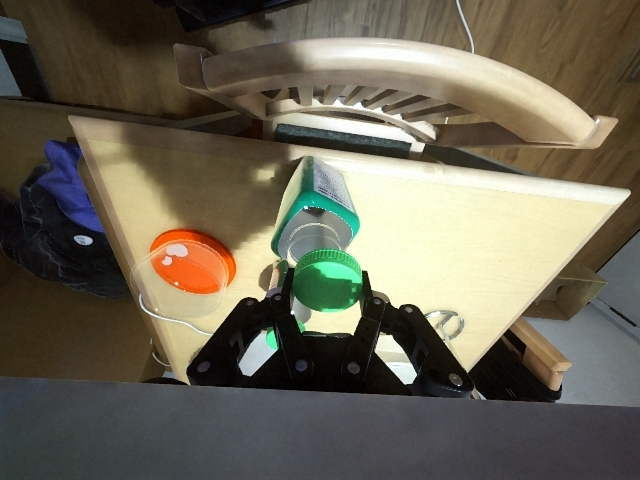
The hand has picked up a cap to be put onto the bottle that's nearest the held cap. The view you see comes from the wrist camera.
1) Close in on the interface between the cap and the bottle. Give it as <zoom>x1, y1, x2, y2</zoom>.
<zoom>250, 190, 380, 320</zoom>
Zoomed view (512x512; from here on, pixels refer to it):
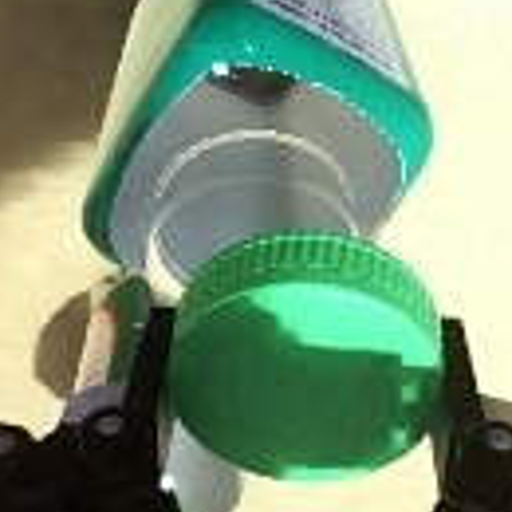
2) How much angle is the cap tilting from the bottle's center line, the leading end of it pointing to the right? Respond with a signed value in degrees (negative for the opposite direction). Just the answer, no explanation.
4.6
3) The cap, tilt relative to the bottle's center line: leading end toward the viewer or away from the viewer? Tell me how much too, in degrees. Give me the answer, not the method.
1.0° toward
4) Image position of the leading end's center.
[306, 336]
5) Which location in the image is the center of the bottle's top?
[254, 231]
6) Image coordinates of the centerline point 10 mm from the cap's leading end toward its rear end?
[305, 368]
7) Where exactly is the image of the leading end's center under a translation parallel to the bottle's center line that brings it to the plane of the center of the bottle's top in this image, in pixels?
[299, 242]
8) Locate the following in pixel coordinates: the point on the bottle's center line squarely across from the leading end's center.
[255, 325]
